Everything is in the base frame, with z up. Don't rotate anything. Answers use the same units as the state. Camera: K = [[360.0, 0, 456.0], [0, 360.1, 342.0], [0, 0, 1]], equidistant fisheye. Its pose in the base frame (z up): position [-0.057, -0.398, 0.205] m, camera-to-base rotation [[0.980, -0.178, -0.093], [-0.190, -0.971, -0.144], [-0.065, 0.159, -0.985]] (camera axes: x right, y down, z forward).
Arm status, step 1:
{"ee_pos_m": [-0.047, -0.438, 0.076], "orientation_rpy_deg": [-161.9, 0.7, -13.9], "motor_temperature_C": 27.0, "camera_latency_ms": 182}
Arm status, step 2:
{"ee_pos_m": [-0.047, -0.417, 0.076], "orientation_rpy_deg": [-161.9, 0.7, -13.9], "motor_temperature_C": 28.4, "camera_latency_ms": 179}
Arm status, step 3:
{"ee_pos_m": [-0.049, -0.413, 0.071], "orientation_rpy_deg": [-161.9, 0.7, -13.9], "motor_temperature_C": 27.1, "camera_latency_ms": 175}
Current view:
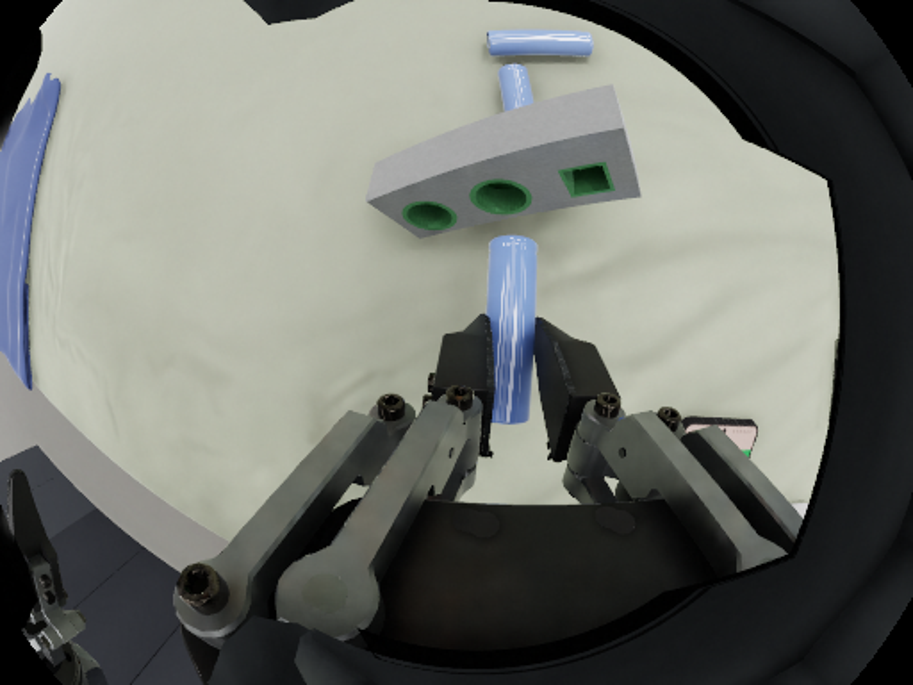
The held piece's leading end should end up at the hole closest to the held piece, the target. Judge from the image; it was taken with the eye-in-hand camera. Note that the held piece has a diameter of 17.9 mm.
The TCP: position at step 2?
[-0.047, -0.417, 0.076]

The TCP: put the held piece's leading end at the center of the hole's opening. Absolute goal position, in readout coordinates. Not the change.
[-0.049, -0.394, 0.063]
